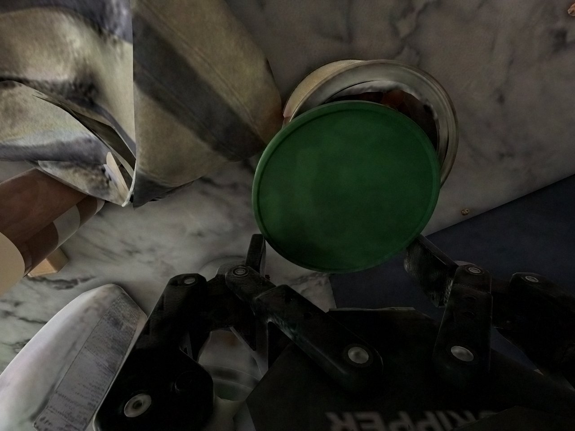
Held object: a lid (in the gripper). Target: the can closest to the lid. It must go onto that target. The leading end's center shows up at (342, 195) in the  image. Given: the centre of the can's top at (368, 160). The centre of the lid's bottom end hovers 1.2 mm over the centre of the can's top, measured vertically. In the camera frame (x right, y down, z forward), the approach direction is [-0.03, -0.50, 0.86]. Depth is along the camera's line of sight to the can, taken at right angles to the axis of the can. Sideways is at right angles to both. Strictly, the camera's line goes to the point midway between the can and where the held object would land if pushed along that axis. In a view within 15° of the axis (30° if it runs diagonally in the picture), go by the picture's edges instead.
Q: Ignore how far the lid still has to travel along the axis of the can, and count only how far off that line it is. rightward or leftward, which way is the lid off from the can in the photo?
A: leftward
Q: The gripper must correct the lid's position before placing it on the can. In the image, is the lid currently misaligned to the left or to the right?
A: To the left
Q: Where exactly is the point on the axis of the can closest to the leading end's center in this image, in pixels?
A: (369, 161)
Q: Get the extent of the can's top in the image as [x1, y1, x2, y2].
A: [280, 59, 459, 235]
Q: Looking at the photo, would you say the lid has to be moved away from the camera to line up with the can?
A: No
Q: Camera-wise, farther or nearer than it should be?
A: Farther
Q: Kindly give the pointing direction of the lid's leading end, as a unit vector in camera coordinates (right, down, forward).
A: [-0.02, -0.49, 0.87]
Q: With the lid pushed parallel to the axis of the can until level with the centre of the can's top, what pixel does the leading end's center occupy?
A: (342, 194)
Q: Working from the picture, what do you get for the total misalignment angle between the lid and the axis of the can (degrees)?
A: 1°
